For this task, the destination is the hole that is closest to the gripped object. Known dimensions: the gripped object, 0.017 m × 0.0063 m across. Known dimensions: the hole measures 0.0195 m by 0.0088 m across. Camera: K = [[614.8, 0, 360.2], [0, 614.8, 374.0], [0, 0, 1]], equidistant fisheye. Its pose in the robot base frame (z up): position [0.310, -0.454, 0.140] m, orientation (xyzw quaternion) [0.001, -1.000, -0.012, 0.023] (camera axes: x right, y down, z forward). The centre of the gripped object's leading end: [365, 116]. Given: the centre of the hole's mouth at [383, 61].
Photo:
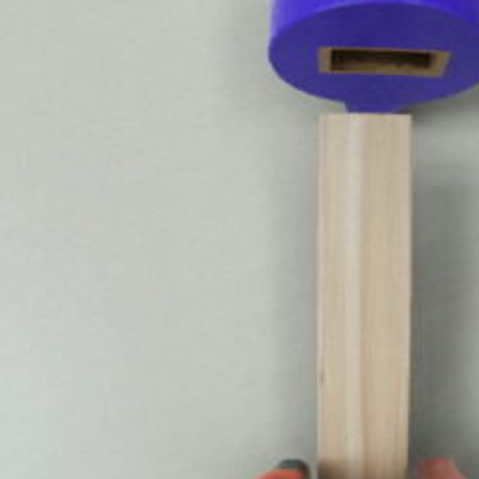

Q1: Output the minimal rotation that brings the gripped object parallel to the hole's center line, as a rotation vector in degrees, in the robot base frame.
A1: [6, 0, 0]
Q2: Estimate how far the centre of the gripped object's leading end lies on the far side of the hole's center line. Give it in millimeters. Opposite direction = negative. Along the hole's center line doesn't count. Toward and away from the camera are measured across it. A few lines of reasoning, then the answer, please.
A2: Leading end at [365, 116], hole at [383, 61]
Gap along the axis ≈ 9.0 mm
Pushed straight in, it lands at [365, 75]
Its miss has a component of 13.6 px away from the camera
Scale that way ≈ 2.32 px/mm
Offset = 13.6 / 2.32 = 5.9 mm
Answer: +5.9
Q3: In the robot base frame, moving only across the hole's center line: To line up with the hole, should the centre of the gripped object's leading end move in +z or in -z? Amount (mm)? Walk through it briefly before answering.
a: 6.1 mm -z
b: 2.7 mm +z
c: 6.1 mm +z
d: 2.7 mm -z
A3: Move right ≈ 3.3 mm, along [-1.00, 0.00, 0.07]
Move away from the camera ≈ -5.9 mm, along [-0.07, 0.00, -1.00]
z: 3.3 × 0.07 + -5.9 × -1.0 = 6.1 mm
Answer: c
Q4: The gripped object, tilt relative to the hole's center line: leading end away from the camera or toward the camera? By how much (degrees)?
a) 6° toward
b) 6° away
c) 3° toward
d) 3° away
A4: a
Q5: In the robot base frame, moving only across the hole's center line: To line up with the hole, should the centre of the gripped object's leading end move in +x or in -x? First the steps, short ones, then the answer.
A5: Move right ≈ 3.3 mm, along [-1.00, 0.00, 0.07]
Move away from the camera ≈ -5.9 mm, along [-0.07, 0.00, -1.00]
x: 3.3 × -1.0 + -5.9 × -0.07 = -2.9 mm
Answer: -x
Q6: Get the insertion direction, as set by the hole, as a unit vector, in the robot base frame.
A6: [0.00, -1.00, 0.00]
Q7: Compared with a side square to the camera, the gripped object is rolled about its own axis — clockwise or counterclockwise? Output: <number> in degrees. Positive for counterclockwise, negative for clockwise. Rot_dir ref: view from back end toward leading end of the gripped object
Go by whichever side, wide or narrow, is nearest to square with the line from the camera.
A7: 0
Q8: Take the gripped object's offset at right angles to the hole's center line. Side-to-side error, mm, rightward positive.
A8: -3.3 mm
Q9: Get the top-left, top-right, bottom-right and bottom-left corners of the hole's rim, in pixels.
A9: [330, 49], [439, 53], [431, 74], [329, 70]
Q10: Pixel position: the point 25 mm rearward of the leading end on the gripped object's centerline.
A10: [364, 245]
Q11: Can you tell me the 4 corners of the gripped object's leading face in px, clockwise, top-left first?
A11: [319, 112], [411, 112], [409, 122], [322, 121]
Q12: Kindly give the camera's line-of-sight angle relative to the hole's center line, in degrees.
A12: 62
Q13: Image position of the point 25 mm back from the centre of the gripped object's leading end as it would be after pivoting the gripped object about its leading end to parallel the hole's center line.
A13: [365, 243]
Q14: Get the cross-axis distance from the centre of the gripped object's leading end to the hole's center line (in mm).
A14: 6.7
